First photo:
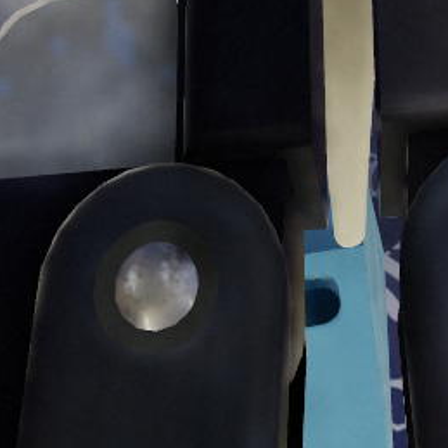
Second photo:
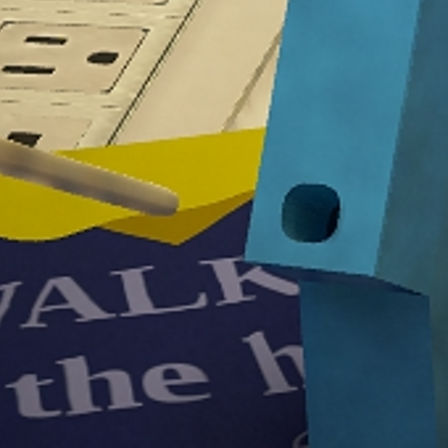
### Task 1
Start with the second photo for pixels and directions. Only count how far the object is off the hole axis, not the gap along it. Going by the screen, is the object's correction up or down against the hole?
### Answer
The correction is up on the screen.
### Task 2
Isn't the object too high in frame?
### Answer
No
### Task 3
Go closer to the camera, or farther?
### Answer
Closer.
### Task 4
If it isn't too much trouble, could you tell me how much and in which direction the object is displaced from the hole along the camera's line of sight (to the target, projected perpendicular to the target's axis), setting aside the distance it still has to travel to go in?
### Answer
5.7 mm away from the camera
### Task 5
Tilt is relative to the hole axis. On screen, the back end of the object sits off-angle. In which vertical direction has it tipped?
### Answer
Down
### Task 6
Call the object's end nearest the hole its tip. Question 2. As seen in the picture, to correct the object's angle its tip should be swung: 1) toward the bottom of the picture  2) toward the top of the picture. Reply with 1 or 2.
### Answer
1
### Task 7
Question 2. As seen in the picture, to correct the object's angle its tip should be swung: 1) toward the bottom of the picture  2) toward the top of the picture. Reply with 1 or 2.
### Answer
1
